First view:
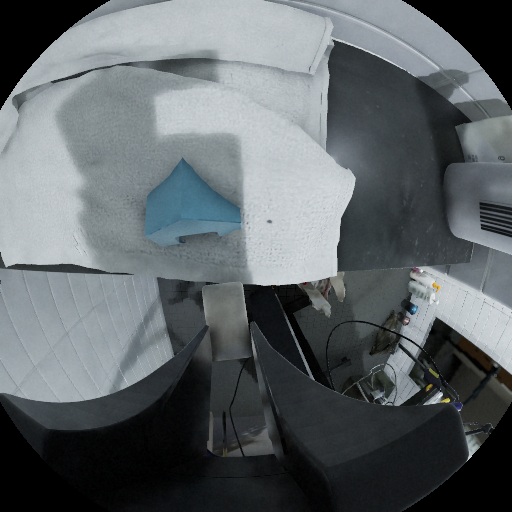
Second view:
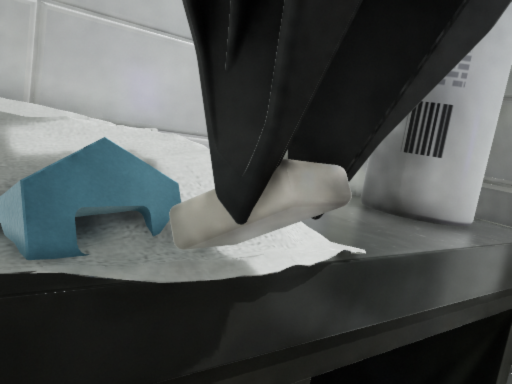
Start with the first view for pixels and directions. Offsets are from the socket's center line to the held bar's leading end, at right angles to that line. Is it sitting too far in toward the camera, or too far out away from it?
Too far out away from it

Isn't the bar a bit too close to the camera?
No

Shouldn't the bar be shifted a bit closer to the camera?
Yes

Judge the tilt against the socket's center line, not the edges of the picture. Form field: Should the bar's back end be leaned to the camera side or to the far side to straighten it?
The back end should be leaned 3° to the far side.

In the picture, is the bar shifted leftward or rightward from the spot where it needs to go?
It's shifted rightward.

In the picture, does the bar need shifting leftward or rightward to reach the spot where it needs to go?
It needs shifting leftward.
